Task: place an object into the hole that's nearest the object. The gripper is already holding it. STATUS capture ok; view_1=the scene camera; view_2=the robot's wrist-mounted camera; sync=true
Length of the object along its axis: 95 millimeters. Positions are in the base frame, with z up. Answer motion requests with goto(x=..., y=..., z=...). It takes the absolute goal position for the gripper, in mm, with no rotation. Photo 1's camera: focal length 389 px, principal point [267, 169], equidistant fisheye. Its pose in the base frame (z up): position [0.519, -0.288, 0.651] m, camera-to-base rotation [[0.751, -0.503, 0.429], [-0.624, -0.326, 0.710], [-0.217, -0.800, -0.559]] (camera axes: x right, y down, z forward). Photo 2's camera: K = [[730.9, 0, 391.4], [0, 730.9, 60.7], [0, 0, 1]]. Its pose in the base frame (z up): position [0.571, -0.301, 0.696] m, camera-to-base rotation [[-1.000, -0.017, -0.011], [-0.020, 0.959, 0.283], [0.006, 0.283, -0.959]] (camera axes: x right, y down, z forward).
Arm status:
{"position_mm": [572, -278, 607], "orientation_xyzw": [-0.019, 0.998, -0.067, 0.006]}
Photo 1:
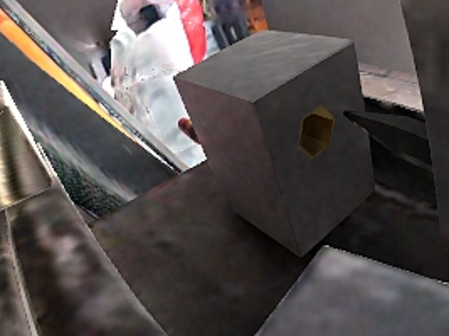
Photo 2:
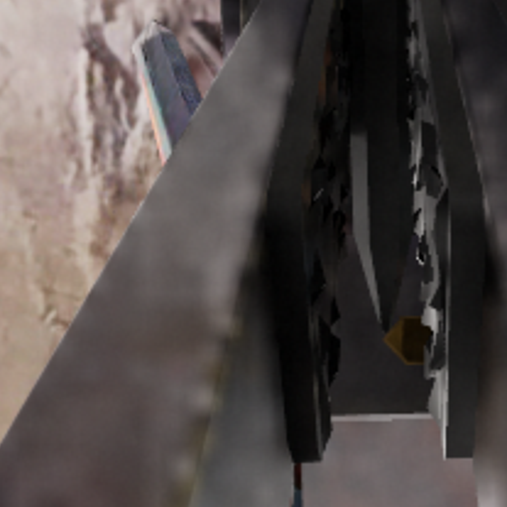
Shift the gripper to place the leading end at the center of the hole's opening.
goto(x=567, y=-275, z=604)
